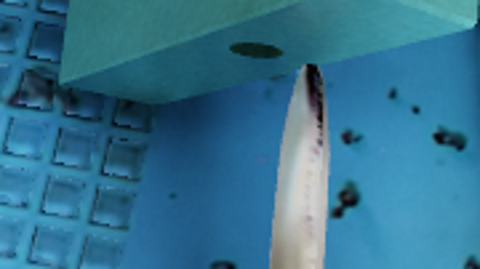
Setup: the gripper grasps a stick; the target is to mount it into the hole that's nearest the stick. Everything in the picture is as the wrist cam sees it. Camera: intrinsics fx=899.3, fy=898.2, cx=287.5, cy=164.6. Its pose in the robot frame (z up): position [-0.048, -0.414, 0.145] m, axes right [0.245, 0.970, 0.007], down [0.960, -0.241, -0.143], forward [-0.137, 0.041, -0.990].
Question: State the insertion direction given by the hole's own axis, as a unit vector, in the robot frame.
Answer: [-0.95, 0.33, 0.00]

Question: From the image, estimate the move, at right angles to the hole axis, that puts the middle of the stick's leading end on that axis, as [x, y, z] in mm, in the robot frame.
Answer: [-2.2, -6.4, -3.4]

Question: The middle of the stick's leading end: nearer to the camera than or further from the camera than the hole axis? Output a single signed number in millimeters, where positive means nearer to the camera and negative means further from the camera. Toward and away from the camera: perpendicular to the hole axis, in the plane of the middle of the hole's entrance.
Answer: +3.5

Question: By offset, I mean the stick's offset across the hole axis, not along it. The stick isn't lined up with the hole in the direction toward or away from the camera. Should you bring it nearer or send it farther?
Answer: Farther

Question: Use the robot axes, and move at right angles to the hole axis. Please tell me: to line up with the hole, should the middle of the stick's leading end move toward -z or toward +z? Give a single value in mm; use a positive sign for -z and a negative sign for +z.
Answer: +3.4

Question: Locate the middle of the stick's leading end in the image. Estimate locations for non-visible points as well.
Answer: [311, 66]

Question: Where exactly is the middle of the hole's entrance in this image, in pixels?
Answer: [256, 50]

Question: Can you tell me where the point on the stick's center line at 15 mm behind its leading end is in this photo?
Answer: [301, 193]

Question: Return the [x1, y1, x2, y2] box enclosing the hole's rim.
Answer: [229, 42, 283, 58]

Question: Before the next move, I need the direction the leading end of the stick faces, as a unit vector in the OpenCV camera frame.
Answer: [0.08, -0.99, 0.14]

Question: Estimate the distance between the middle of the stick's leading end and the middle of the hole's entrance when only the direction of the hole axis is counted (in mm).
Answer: 2.2 mm

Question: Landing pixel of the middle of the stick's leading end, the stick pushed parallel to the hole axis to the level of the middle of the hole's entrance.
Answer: [312, 47]
